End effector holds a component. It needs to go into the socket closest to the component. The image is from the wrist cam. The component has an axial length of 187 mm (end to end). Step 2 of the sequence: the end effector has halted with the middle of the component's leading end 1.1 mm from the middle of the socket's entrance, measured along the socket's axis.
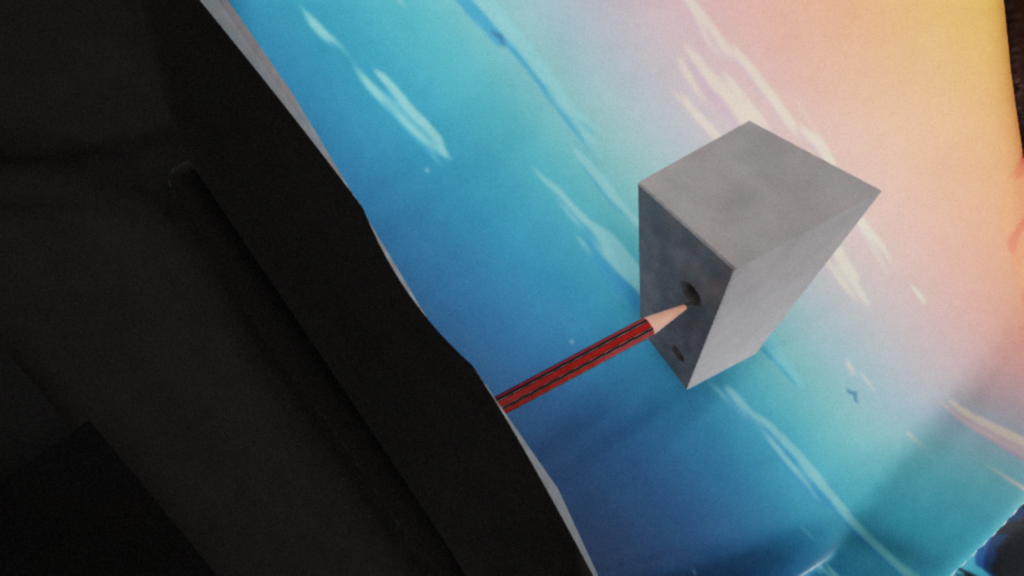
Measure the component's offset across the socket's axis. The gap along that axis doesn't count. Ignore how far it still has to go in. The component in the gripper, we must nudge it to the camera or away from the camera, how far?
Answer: Away from the camera, 2 mm.
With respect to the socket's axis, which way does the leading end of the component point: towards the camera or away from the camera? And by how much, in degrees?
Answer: 0.7 degrees away
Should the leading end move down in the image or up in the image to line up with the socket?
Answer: Up
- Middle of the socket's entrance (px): (690, 293)
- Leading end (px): (695, 301)
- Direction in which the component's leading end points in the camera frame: [0.88, -0.48, -0.03]
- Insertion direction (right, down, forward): [0.88, -0.48, -0.04]
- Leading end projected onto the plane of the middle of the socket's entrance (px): (698, 299)
